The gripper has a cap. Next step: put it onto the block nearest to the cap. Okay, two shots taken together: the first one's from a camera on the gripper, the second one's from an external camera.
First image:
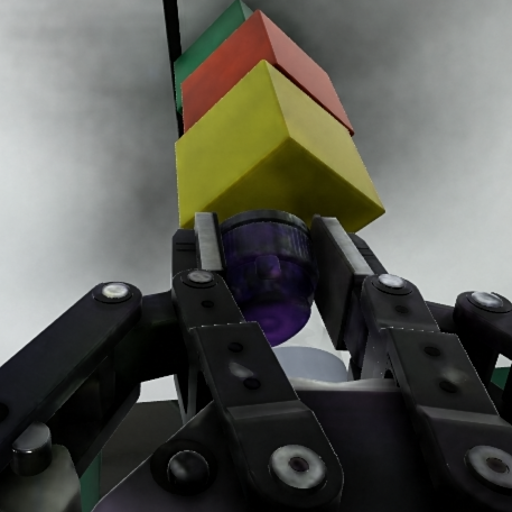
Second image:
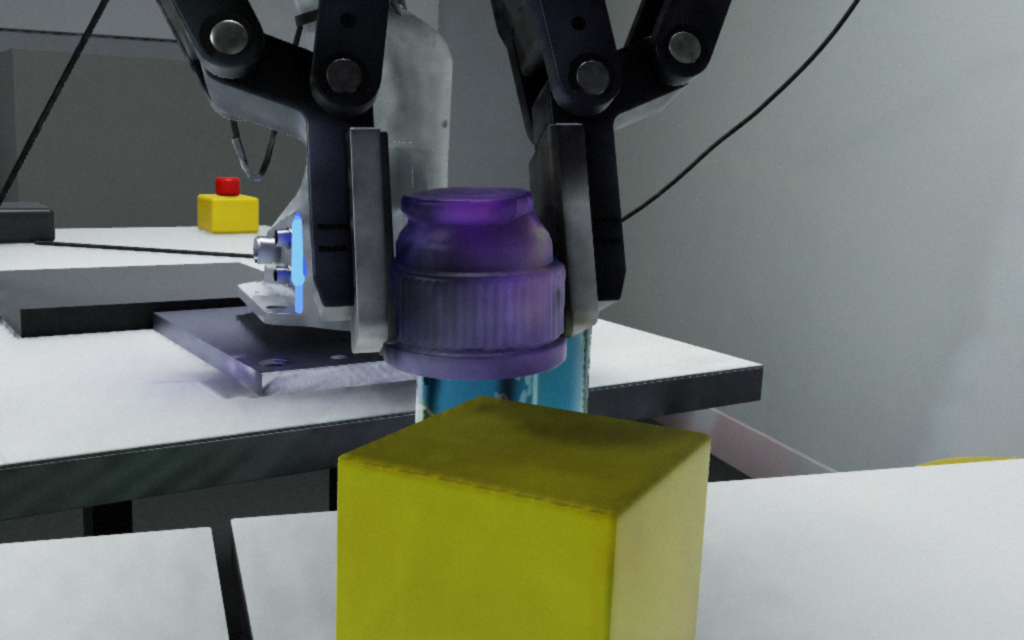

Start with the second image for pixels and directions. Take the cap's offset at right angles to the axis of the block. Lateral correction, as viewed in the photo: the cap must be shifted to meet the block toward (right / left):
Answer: Right
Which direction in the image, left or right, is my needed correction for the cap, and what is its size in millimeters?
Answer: Right, 11.3 mm
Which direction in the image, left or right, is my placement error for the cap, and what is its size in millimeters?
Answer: Left, 11.3 mm
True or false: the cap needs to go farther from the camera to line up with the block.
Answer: False
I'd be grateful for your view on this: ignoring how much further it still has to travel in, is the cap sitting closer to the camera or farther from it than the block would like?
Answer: farther
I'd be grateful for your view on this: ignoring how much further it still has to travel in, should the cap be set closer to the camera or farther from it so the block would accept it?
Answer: closer
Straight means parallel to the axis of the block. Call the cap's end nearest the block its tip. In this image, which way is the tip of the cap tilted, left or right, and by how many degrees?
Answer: Right, 2 degrees
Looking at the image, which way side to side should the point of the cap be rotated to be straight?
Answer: Left
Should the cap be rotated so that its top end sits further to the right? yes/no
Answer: yes
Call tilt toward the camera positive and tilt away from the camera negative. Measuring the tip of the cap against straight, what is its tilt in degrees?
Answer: -2°
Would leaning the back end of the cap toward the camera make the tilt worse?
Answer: Yes
